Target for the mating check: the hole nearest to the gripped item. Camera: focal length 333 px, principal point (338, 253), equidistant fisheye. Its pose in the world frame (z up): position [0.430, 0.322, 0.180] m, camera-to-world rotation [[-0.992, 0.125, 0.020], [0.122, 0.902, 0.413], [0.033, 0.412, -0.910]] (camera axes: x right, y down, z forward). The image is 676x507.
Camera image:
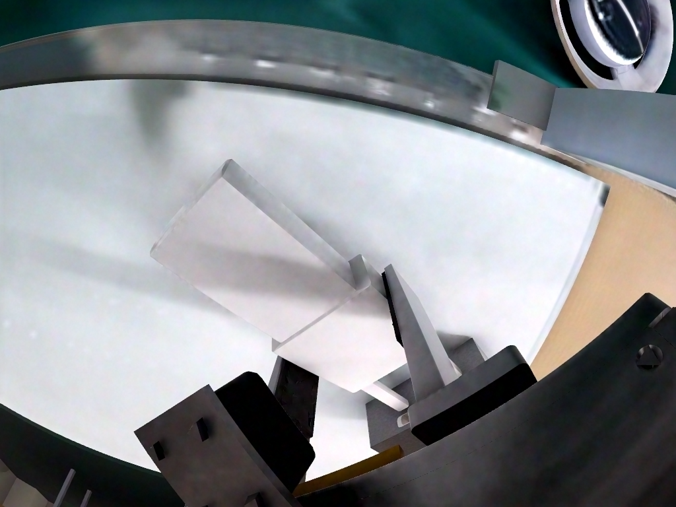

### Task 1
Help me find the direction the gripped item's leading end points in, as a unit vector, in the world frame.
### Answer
[-0.54, 0.82, -0.19]
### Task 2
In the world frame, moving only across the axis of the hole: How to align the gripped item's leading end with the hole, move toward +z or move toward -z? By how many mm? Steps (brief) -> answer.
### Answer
Move toward the bottom of the picture ≈ 3.3 mm, along [0.77, 0.51, 0.39]
Move away from the viewer ≈ -9.2 mm, along [0.32, 0.22, -0.92]
z: 3.3 × 0.39 + -9.2 × -0.92 = 9.8 mm
=> 9.8 mm +z
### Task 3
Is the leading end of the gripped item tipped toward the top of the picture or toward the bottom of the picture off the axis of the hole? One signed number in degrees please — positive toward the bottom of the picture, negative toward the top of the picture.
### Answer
-4
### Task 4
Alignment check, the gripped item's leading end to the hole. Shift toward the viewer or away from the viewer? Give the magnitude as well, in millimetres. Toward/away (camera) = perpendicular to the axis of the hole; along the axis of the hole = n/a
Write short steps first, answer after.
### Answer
Leading end at (428, 390), hole at (434, 402)
Gap along the axis ≈ 1.4 mm
Pushed straight in, it lands at (429, 391)
Its miss has a component of 10.6 px away from the viewer
Scale that way ≈ 1.15 px/mm
Offset = 10.6 / 1.15 = 9.2 mm
=> 9.2 mm toward
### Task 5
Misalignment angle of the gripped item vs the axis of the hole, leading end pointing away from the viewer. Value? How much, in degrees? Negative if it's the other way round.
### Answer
10
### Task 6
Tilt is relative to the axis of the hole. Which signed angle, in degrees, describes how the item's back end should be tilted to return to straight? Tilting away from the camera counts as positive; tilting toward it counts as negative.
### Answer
+10°
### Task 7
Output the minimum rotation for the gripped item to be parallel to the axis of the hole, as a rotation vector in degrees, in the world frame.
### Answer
[9, 6, 0]
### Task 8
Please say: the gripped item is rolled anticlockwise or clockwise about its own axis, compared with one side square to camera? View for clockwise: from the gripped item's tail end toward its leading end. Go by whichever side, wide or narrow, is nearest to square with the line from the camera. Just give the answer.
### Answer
clockwise
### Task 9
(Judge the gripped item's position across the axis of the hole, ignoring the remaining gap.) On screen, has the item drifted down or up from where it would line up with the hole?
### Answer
Up
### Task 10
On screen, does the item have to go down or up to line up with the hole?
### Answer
Down
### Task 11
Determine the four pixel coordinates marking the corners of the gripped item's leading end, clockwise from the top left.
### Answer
(396, 404), (459, 367), (462, 374), (398, 412)
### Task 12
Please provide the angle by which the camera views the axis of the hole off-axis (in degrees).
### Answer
41
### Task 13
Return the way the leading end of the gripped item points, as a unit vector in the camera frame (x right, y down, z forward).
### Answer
[0.63, 0.59, 0.50]
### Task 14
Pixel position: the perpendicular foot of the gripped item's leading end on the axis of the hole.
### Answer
(433, 401)
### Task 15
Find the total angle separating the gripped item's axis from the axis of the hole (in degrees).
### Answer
11
